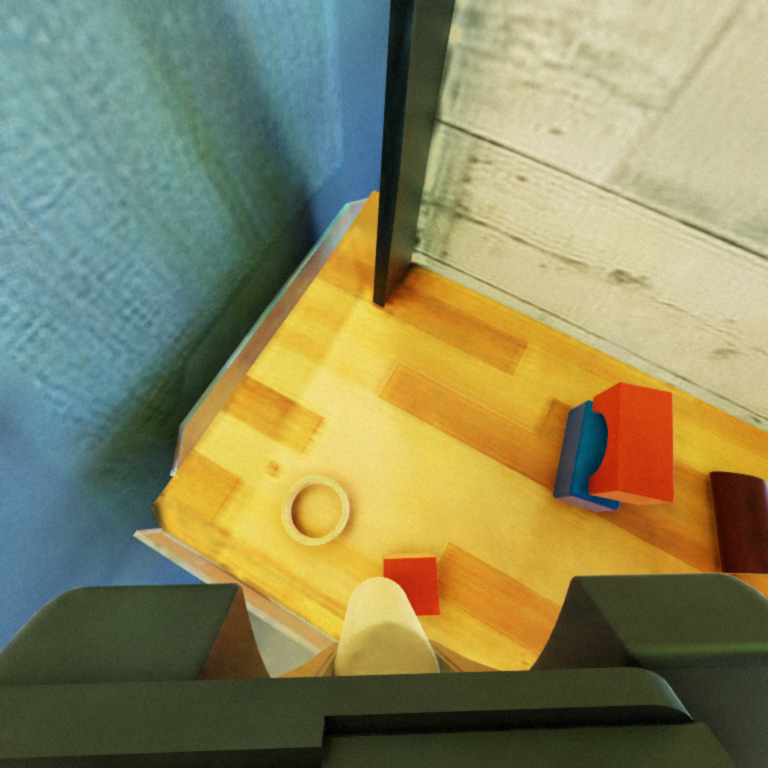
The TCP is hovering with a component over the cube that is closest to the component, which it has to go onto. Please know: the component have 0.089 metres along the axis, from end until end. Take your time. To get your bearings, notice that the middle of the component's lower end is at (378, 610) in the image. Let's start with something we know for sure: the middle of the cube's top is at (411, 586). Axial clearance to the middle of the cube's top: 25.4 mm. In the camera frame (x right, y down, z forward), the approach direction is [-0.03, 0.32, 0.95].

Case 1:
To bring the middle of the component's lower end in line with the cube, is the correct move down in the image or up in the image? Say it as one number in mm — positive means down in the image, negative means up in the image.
-7
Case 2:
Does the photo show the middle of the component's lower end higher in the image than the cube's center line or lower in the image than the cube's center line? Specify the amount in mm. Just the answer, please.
lower, 7 mm
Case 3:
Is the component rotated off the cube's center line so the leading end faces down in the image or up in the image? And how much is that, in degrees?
up, 1°
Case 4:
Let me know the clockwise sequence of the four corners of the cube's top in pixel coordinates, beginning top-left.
(383, 558), (436, 556), (440, 615), (384, 617)
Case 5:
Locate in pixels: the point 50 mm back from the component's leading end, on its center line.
(381, 641)
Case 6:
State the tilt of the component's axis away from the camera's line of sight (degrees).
11°
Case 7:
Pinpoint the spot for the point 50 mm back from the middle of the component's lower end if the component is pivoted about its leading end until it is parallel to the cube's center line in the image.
(380, 638)
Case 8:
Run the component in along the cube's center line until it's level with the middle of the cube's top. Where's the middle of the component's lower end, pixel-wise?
(377, 601)
